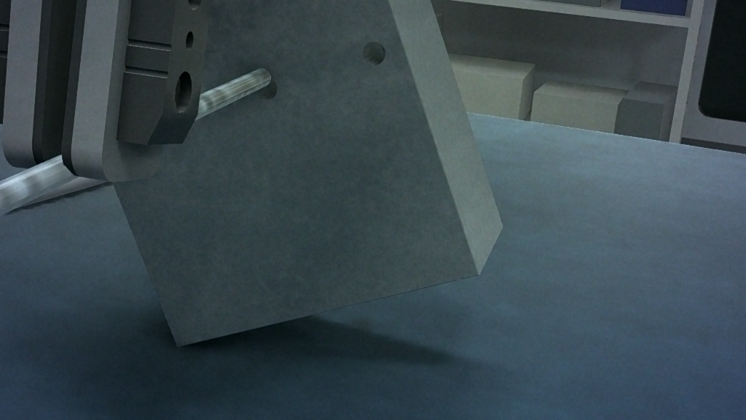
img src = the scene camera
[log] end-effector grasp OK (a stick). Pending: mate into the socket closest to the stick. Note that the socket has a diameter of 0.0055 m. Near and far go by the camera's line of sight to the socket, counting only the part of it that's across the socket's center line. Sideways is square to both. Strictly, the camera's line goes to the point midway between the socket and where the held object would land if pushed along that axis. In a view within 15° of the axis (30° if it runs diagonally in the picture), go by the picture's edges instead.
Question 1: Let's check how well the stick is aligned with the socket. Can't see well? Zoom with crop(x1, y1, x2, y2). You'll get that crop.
crop(200, 20, 300, 120)
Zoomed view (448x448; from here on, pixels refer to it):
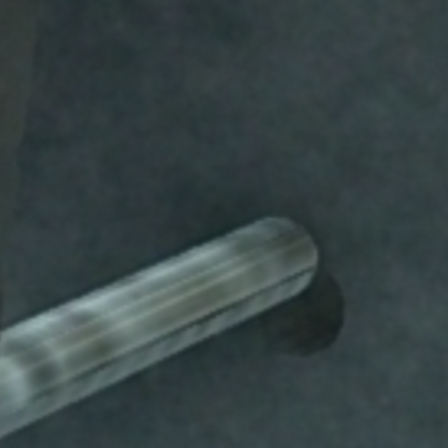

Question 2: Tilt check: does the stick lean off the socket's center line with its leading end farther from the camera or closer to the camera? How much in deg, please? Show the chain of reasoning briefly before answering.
If it were straight, the stick would be seen about 23° from end-on
It's seen about 21° from end-on
Its tail end leans 23 - 21 = 2° closer to the camera, so its leading end points farther from the camera
Answer: 2 degrees farther

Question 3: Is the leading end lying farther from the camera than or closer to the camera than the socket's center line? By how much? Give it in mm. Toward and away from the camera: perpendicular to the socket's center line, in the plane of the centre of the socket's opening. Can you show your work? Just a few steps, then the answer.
Leading end at [285, 253], socket at [297, 307]
Gap along the axis ≈ 2.8 mm
Pushed straight in, it lands at [304, 245]
Its miss has a component of 32.4 px closer to the camera
Scale that way ≈ 17.02 px/mm
Offset = 32.4 / 17.02 = 1.9 mm
Answer: 1.9 mm closer

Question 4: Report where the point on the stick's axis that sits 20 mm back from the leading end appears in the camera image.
[151, 315]

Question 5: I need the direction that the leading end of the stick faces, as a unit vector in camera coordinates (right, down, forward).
[0.23, -0.27, 0.93]

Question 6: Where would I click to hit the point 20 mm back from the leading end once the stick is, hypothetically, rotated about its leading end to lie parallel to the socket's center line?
[138, 318]
